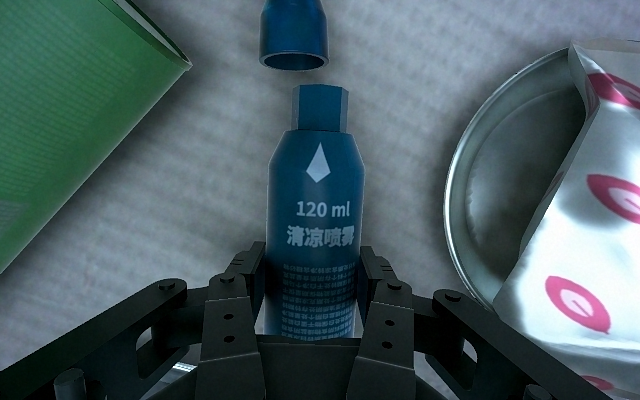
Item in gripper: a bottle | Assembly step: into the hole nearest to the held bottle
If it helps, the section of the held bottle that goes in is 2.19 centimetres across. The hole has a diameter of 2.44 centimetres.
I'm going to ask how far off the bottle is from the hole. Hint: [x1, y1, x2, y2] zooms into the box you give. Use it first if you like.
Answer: [230, 0, 530, 300]
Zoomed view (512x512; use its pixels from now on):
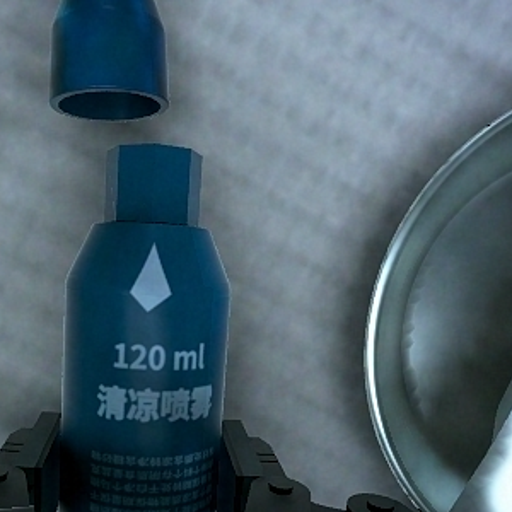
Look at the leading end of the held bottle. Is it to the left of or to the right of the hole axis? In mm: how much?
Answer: 10.9 mm right
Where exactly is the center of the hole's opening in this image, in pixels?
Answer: (109, 107)
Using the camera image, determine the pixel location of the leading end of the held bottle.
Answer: (154, 153)
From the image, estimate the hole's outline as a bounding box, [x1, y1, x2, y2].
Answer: [58, 91, 160, 120]
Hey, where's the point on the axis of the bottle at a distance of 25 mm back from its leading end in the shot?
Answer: (149, 255)
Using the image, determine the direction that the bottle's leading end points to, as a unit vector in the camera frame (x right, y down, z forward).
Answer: [0.05, -0.99, -0.14]
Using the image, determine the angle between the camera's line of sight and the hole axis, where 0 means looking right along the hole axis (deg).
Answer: 75
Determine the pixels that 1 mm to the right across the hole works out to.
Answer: 4.1
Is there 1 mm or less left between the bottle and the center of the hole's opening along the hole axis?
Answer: No
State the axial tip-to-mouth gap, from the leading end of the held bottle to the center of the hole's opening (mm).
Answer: 11.0
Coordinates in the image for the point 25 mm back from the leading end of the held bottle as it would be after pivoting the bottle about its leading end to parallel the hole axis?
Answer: (155, 256)
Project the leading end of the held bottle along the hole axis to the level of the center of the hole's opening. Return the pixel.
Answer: (154, 107)
